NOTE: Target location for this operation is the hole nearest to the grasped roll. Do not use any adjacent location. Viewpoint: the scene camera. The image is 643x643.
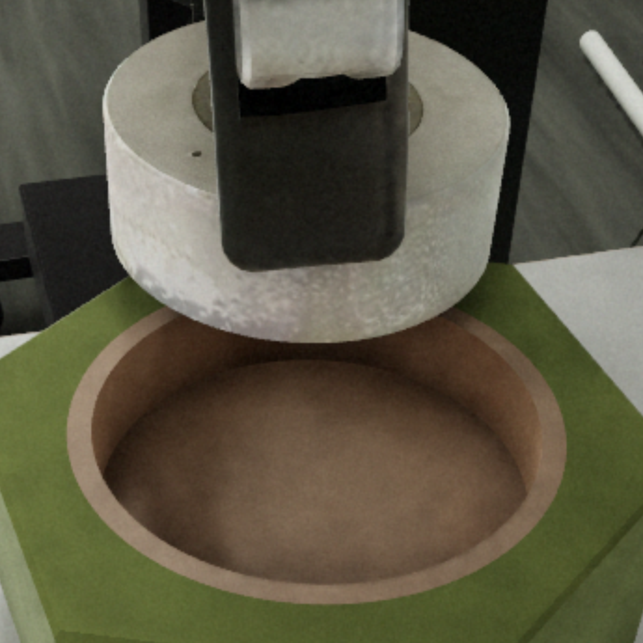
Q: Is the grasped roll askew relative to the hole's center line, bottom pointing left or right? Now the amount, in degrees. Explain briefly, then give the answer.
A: Bottom at (301, 229)
10 mm back along its center line: (304, 167)
If it were straight, that would be at (303, 167)
The difference has a component of 1.3 px right
At about 7.19 px/mm, that's 1.3 / 7.19 = 0.2 mm
Its tail end leans asin(0.2 / 10) = 1° that way, so its bottom points left
Final answer: Left, 1°
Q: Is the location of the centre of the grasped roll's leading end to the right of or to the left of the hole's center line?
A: Left
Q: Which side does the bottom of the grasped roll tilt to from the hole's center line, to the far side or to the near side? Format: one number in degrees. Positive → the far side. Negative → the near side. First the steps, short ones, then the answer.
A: Bottom at (301, 229)
10 mm back along its center line: (304, 167)
If it were straight, that would be at (303, 167)
The difference has a component of 0.0 px to the near side
At about 3.77 px/mm, that's 0.0 / 3.77 = 0.0 mm
Its tail end leans asin(0.0 / 10) = 0° that way
Final answer: 0
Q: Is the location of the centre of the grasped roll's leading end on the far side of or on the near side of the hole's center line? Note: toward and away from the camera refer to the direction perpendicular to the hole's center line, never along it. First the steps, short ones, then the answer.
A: Bottom at (301, 229), hole at (318, 420)
Gap along the axis ≈ 3.4 mm
Pushed straight in, it lands at (301, 249)
Its miss has a component of 169.2 px to the far side
Scale that way ≈ 4.42 px/mm
Offset = 169.2 / 4.42 = 38.3 mm
Final answer: Far side
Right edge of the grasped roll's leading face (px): (489, 239)
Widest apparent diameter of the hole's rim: 451 px
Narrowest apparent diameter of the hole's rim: 293 px
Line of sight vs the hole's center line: 50°
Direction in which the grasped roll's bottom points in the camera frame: [-0.06, 0.69, 0.72]
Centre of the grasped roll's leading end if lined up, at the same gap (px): (319, 399)
